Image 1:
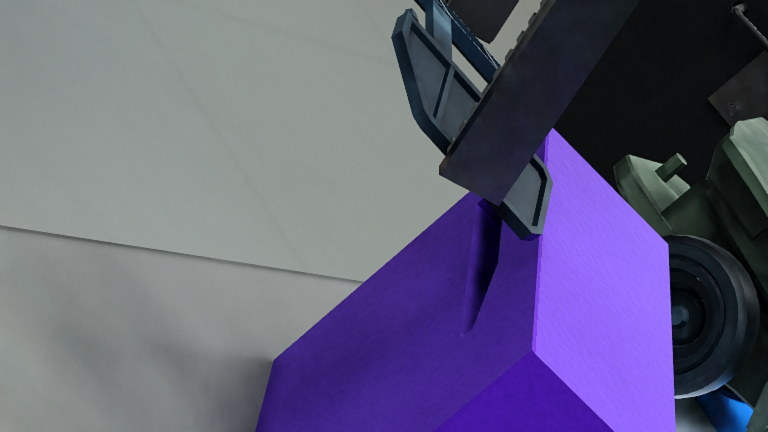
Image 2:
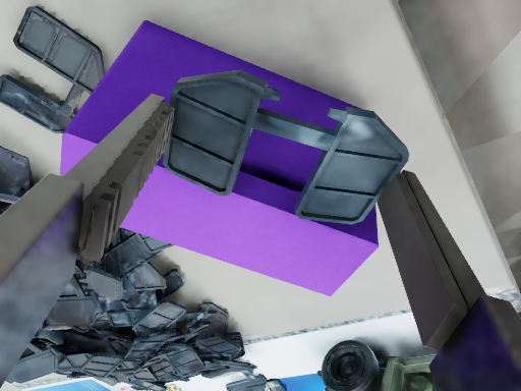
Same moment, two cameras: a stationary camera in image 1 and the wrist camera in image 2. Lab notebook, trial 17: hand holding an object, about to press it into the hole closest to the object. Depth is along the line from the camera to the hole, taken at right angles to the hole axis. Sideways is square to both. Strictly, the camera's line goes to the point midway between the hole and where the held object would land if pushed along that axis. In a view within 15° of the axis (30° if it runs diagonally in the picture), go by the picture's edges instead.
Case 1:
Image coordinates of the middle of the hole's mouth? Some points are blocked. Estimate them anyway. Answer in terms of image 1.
[484, 254]
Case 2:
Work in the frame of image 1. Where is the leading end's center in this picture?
[537, 162]
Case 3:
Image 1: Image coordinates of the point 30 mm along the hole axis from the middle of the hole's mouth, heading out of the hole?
[377, 149]
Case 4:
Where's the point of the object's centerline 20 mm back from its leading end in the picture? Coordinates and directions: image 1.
[472, 89]
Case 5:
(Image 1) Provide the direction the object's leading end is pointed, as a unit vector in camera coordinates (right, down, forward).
[0.64, 0.69, 0.34]
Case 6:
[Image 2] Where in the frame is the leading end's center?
[262, 200]
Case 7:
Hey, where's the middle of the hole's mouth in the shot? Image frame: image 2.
[265, 171]
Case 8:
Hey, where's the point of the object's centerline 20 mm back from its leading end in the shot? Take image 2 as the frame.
[280, 157]
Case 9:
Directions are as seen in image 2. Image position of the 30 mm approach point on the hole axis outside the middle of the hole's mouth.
[300, 107]
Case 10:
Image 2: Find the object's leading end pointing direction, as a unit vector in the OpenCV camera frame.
[-0.25, 0.60, 0.76]
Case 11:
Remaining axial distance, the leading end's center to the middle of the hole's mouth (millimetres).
7.5 mm
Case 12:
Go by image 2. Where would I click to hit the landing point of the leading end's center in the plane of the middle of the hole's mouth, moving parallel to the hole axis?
[254, 214]
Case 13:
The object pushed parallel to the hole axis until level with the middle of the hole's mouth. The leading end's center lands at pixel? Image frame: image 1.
[564, 189]
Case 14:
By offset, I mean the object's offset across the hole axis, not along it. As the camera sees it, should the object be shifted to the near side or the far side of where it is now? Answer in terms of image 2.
the far side
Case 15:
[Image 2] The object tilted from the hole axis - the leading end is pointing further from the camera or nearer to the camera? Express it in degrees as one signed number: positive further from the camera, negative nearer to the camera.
5.9
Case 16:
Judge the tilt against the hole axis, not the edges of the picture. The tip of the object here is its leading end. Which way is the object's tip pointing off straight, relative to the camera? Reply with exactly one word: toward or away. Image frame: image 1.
away
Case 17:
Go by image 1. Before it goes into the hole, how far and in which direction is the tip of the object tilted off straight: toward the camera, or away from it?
6.7° away from the camera
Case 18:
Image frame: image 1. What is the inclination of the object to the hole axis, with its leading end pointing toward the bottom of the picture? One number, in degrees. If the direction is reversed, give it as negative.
2.9
